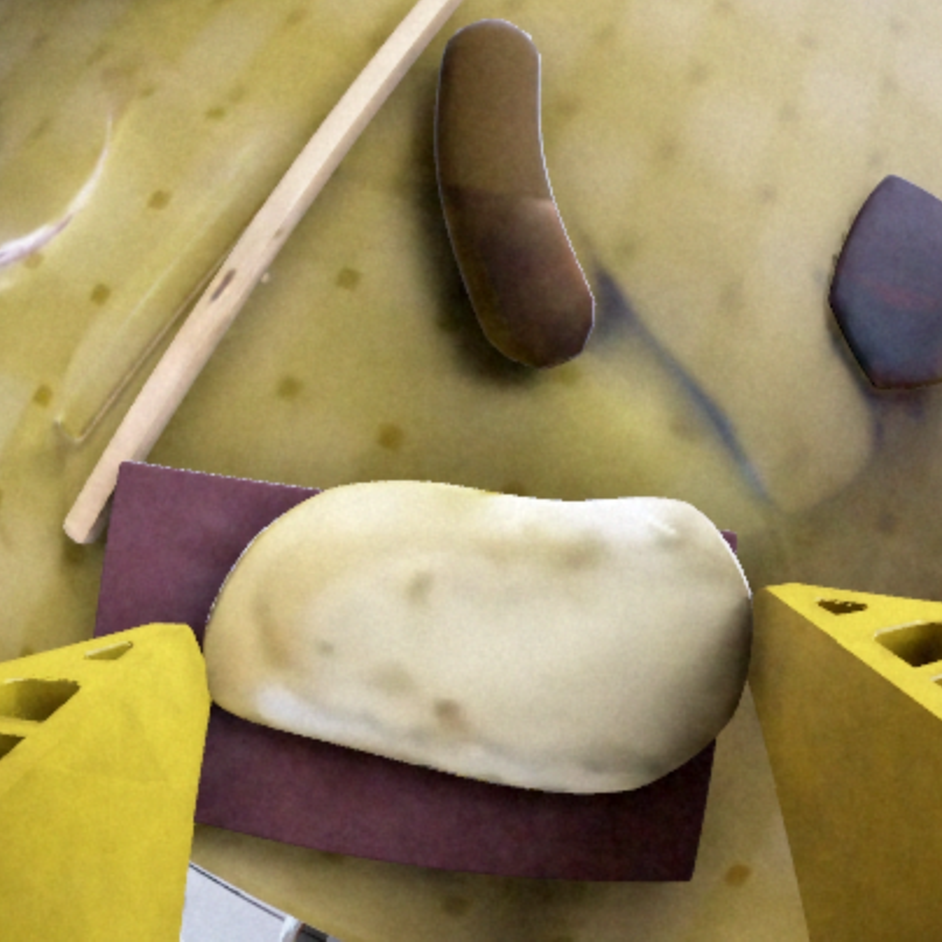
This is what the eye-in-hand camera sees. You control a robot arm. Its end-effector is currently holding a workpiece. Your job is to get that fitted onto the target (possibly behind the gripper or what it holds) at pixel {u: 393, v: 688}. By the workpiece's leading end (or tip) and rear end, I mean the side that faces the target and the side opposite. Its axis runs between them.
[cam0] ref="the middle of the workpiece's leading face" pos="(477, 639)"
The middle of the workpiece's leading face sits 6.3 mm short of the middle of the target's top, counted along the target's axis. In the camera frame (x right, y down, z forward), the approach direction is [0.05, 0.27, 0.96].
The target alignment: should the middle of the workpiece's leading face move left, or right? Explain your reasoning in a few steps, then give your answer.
Leading end at (477, 639), target at (393, 688)
Gap along the axis ≈ 6.3 mm
Pushed straight on, it lands at (477, 636)
Its miss has a component of 84.5 px right
Scale that way ≈ 6.83 px/mm
Offset = 84.5 / 6.83 = 12.4 mm
Final answer: left
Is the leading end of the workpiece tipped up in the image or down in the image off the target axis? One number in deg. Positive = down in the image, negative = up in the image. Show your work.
Leading end at (477, 639)
10 mm back along its center line: (479, 657)
If it were straight, that would be at (478, 646)
The difference has a component of 10.5 px down in the image
At about 7.84 px/mm, that's 10.5 / 7.84 = 1.3 mm
Its rear end leans asin(1.3 / 10) = 7° that way, so its leading end points up in the image
Final answer: -7
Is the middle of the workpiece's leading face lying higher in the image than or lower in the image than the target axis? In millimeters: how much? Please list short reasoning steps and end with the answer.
Leading end at (477, 639), target at (393, 688)
Gap along the axis ≈ 6.3 mm
Pushed straight on, it lands at (477, 636)
Its miss has a component of 53.3 px up in the image
Scale that way ≈ 6.63 px/mm
Offset = 53.3 / 6.63 = 8.0 mm
Final answer: 8.0 mm higher
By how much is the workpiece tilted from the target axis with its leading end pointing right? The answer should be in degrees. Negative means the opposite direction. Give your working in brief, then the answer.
Leading end at (477, 639)
10 mm back along its center line: (479, 657)
If it were straight, that would be at (478, 646)
The difference has a component of 1.3 px right
At about 8.07 px/mm, that's 1.3 / 8.07 = 0.2 mm
Its rear end leans asin(0.2 / 10) = 1° that way, so its leading end points left
Final answer: -1
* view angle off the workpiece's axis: 13°
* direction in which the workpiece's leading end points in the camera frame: [0.03, 0.13, 0.99]
